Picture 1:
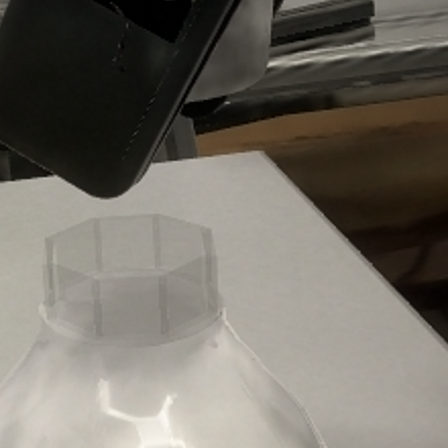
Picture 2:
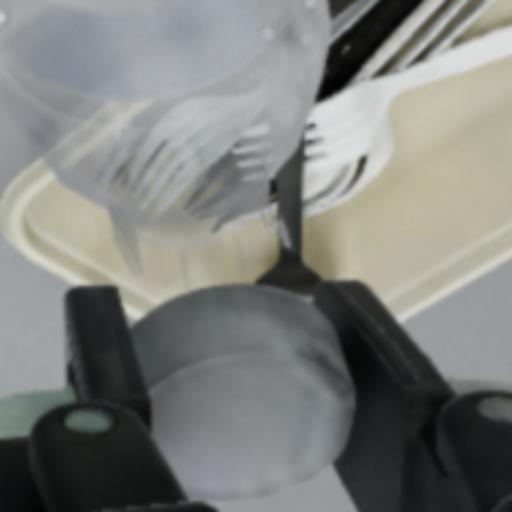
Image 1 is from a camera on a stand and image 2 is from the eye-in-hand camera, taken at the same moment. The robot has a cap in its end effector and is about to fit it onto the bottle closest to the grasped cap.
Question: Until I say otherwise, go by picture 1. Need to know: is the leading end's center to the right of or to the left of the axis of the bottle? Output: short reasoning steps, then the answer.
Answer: Leading end at (143, 71), bottle at (127, 246)
Gap along the axis ≈ 24.4 mm
Pushed straight on, it lands at (151, 247)
Its miss has a component of 24.0 px to the right
Scale that way ≈ 7.61 px/mm
Offset = 24.0 / 7.61 = 3.2 mm
Answer: Right
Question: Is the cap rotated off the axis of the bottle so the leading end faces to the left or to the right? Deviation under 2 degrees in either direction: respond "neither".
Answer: Left
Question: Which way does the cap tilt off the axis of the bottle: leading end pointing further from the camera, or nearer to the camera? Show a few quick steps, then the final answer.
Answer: If it were straight, the cap would be seen about 75° from end-on
It's seen about 73° from end-on
Its rear end leans 75 - 73 = 2° nearer to the camera, so its leading end points further from the camera
Answer: Further
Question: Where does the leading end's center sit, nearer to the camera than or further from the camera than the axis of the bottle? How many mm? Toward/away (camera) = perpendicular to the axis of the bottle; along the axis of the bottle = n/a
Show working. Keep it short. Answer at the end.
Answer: Picture 1: leading end at (143, 71), bottle at (127, 246)
Picture 2: leading end at (223, 359), bottle at (196, 238)
Let g be the gap along the axis, d the offset away from picture 1's camera, and s the offset to the right in picture 1
s ≈ 3.2 mm
In picture 1 it looks 22.0 mm out along the axis: 0.92 g + 0.4 d = 22.0
In picture 2 it looks 0.3 mm across the axis (right is positive): -0.99 d - 0.15 s = 0.3
Solving: g = 24.3 mm, d = -0.8 mm
Answer: Nearer, 0.8 mm
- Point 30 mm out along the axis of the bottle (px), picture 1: (115, 27)
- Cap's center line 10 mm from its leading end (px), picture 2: (237, 420)
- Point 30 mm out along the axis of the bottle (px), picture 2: (231, 410)
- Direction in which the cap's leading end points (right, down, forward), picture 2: [-0.04, -0.63, 0.78]
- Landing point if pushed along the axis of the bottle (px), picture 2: (195, 223)
